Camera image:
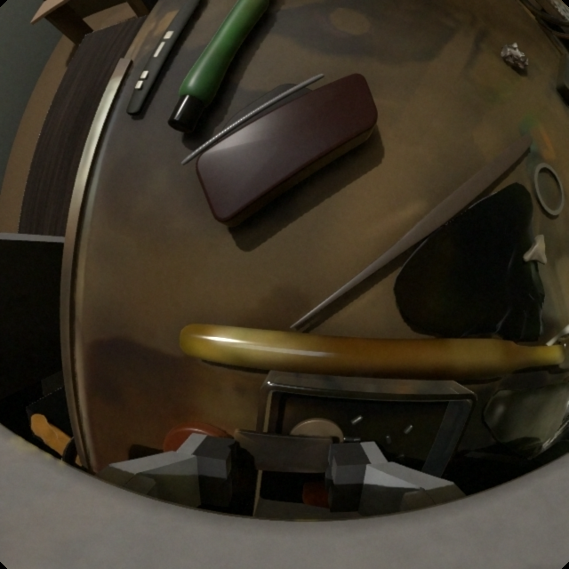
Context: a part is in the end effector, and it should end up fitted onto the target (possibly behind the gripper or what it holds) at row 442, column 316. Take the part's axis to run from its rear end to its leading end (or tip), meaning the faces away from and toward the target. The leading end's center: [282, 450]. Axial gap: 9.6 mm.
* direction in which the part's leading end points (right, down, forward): [0.03, -0.07, 1.00]
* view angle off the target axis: 38°
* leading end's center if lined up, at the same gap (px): [317, 459]
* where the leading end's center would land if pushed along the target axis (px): [284, 434]
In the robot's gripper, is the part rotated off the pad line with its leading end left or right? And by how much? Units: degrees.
Can't tell exactly from this view: probably between 9° left and 29° right. A closer look or another angle would help.
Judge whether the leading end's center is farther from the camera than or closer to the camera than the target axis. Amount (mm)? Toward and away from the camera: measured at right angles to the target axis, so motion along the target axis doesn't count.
closer, 3.8 mm
